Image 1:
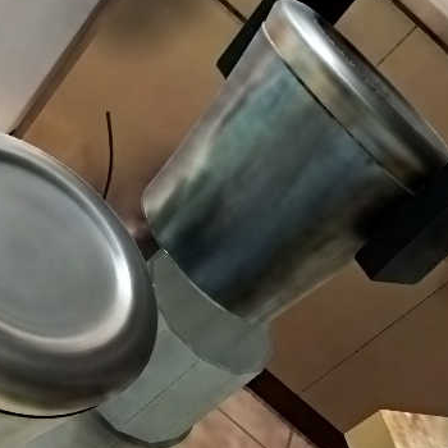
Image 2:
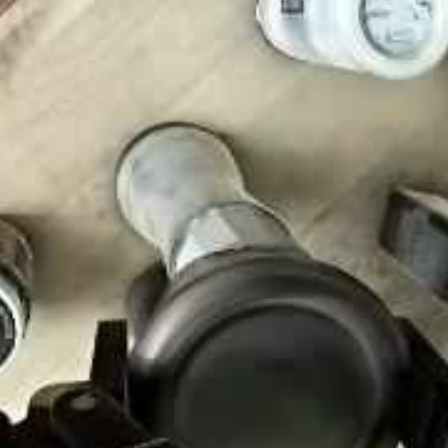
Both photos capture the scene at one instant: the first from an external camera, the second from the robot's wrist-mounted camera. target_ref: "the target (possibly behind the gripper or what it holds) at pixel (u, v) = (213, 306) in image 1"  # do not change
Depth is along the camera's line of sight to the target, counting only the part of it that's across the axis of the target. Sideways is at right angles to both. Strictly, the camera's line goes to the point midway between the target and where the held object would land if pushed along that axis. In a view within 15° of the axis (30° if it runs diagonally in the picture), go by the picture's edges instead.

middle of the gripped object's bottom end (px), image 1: (209, 253)
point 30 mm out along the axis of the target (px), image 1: (288, 238)
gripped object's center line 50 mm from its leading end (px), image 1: (349, 120)
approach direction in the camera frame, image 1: [-0.59, 0.59, 0.55]
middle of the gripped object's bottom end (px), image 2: (234, 329)
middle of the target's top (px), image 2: (264, 308)
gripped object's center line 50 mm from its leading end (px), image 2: (266, 391)
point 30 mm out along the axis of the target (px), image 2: (294, 353)
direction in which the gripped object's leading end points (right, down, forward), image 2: [-0.01, -0.32, 0.95]
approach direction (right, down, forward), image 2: [-0.11, -0.46, 0.88]
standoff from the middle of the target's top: 8 mm
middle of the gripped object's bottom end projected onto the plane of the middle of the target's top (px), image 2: (228, 317)
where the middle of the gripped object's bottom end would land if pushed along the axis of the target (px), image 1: (190, 271)

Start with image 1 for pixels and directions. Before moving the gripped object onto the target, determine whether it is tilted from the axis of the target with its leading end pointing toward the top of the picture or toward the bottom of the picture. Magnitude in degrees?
down, 0.2°

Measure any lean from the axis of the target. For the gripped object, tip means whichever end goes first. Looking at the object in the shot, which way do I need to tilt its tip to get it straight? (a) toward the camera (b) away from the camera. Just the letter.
b

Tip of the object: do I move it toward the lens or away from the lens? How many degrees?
Away from the lens, 10.8°

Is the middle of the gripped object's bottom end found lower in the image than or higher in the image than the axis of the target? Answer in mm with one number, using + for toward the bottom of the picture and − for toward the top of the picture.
-11

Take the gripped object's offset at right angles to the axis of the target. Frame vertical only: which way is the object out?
Toward the top
